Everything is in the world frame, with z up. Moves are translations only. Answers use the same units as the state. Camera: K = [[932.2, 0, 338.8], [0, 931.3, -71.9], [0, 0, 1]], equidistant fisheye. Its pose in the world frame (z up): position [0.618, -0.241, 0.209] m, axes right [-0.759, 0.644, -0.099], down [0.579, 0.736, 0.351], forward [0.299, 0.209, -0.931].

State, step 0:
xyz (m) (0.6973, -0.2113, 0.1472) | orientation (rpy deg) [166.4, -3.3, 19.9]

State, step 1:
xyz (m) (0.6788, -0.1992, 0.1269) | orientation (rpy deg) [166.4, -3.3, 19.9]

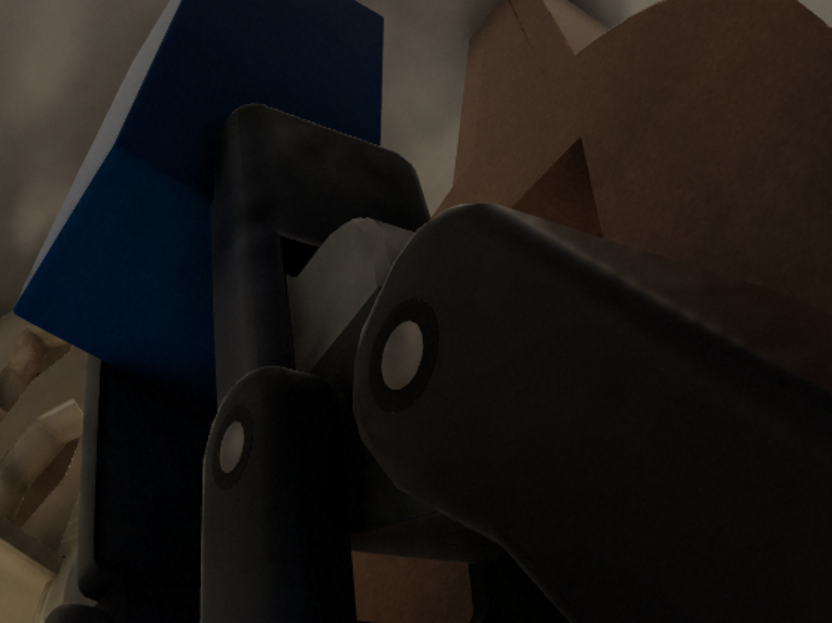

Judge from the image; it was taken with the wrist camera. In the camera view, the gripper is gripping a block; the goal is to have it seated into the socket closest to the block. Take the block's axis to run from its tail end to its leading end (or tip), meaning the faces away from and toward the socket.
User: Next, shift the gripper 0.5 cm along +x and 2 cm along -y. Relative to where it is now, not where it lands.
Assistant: (0.0050, -0.0200, 0.0000)
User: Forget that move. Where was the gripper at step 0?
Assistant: (0.6973, -0.2113, 0.1472)
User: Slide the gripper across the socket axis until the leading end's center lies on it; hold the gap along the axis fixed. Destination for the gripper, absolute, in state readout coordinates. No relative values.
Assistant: (0.6805, -0.1987, 0.1276)
